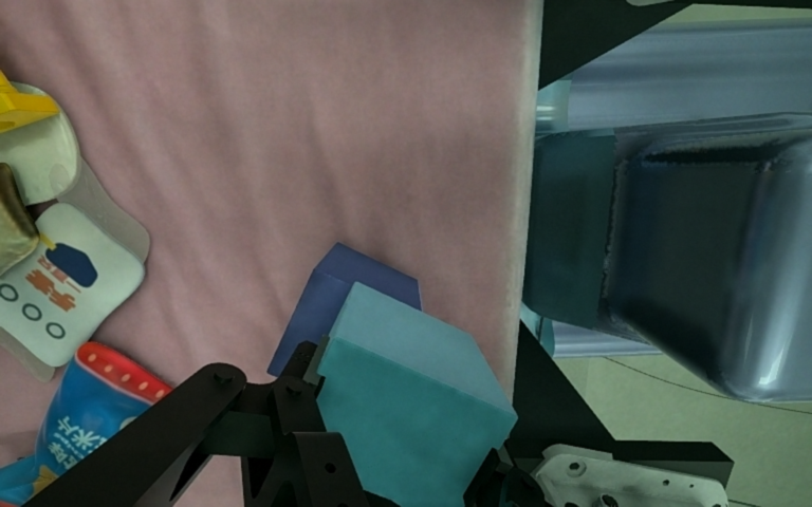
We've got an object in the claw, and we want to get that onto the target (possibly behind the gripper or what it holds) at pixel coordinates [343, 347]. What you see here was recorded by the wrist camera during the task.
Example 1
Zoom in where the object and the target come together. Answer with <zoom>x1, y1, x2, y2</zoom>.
<zoom>170, 47, 630, 507</zoom>
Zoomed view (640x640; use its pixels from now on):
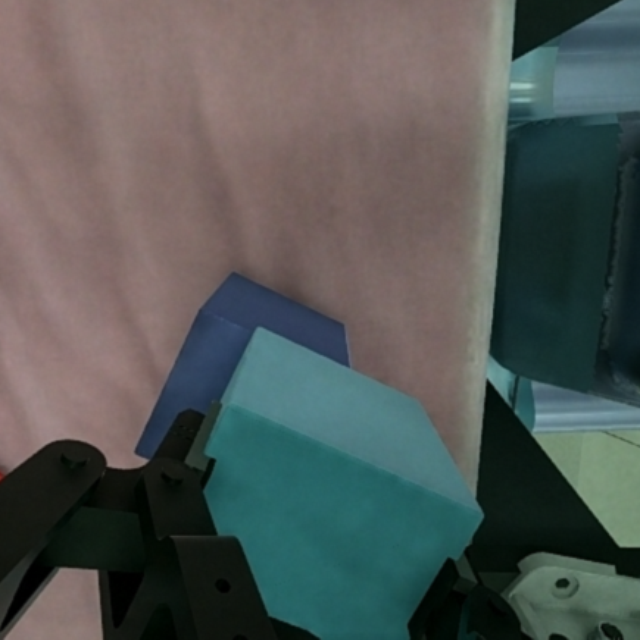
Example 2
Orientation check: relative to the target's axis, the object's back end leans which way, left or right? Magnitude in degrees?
1.4 degrees right
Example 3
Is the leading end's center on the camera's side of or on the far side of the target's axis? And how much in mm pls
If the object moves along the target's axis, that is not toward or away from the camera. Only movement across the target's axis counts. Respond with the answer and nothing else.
0.9 mm to the far side
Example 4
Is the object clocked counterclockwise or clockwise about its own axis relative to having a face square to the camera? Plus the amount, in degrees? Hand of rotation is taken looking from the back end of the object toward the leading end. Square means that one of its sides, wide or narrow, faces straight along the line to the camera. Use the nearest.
25.4 degrees clockwise
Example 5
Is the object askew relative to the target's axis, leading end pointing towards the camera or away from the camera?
away
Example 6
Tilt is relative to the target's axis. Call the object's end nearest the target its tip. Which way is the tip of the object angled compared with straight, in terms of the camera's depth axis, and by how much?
Away from the camera, 4.4°
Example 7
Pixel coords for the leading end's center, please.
(300,439)
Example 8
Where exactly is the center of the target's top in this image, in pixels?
(241,417)
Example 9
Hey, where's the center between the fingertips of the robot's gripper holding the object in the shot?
(313,475)
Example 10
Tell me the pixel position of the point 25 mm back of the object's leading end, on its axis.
(300,475)
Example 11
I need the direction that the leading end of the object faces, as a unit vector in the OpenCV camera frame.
[-0.05, -0.18, 0.98]
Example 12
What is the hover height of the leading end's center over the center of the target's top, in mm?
6.3
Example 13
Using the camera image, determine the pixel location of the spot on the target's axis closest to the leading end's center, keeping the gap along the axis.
(238,426)
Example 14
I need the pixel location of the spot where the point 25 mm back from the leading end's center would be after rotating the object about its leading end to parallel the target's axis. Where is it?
(297,479)
